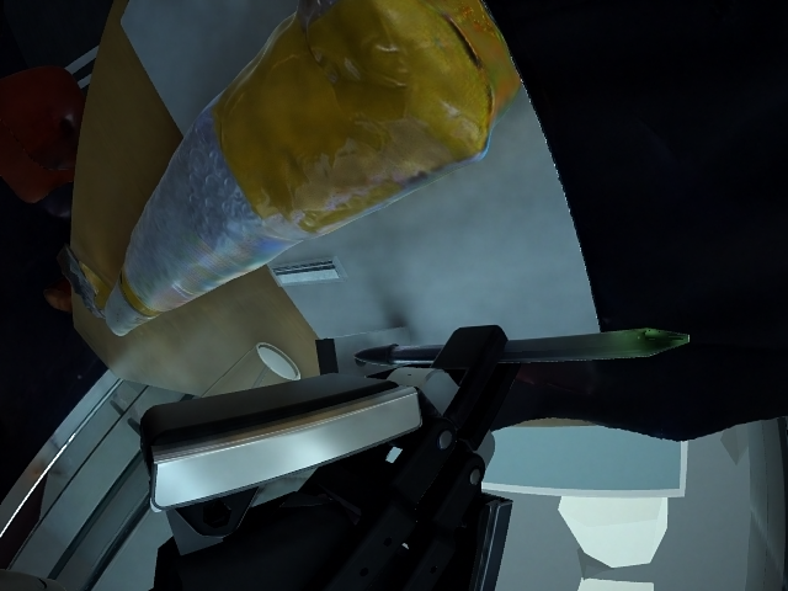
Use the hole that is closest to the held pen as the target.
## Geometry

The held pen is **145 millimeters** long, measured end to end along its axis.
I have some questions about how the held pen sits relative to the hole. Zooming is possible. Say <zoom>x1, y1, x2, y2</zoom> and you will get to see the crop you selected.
<zoom>290, 310, 420, 440</zoom>
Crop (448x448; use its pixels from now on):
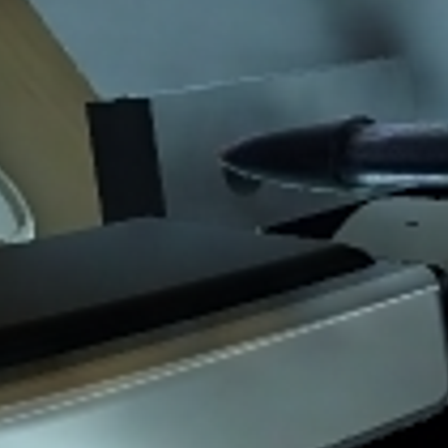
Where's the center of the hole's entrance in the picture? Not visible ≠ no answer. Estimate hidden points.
[244, 169]
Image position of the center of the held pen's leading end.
[222, 156]
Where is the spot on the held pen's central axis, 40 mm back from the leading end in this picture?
[417, 151]
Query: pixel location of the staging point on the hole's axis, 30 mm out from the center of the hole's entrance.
[399, 161]
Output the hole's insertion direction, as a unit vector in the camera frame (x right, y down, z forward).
[-0.74, 0.15, 0.65]
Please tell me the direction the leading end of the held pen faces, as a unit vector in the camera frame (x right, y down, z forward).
[-0.66, 0.14, 0.74]
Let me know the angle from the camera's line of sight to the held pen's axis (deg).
35.2 deg
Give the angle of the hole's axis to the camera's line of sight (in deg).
43.3 deg
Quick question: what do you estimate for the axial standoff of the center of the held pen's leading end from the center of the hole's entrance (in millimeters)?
4 mm
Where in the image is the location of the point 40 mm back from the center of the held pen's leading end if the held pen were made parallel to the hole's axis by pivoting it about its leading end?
[444, 142]
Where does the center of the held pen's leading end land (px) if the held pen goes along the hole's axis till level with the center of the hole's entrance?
[204, 157]
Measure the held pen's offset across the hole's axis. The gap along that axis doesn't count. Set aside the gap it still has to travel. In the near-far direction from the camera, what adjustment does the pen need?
Move it farther from the camera.
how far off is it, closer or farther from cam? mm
closer, 8 mm
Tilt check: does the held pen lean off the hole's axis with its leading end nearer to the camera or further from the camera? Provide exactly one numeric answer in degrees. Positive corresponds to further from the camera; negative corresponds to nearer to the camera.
7.2
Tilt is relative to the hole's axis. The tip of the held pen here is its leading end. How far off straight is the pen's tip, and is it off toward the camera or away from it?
7.2°, away from the camera
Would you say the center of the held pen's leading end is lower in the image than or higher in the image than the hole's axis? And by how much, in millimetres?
higher, 2 mm
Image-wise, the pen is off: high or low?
High
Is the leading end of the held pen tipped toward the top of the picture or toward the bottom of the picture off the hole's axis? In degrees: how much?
up, 1.2 deg
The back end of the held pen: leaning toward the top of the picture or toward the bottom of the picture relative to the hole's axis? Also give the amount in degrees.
down, 1.2 deg
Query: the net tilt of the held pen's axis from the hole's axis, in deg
7.3 deg
